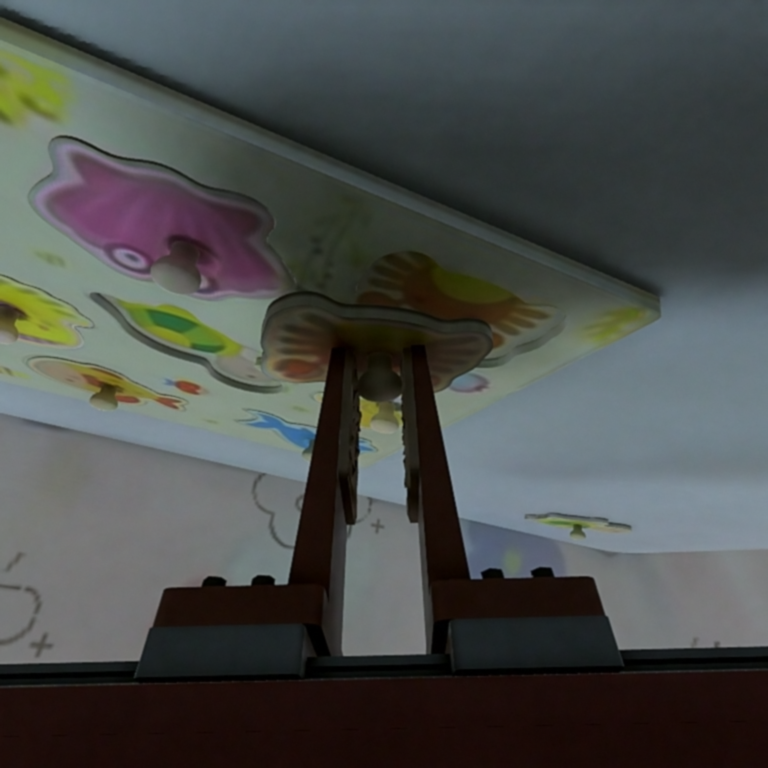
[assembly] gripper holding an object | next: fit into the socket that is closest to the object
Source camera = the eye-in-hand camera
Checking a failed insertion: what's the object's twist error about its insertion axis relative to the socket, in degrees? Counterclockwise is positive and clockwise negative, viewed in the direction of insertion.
6°
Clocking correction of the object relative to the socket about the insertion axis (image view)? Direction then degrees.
CW 6 deg
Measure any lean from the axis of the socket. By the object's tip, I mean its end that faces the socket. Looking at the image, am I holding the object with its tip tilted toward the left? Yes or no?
Yes
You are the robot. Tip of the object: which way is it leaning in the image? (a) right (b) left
b
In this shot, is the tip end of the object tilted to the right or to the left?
It's tilted to the left.
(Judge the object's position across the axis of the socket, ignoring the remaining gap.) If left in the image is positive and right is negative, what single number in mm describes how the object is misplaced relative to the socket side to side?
+20.8 mm
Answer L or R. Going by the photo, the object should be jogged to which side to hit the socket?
R
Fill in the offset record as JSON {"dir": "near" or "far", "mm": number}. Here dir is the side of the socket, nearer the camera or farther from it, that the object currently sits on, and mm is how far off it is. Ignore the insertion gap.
{"dir": "near", "mm": 4.4}
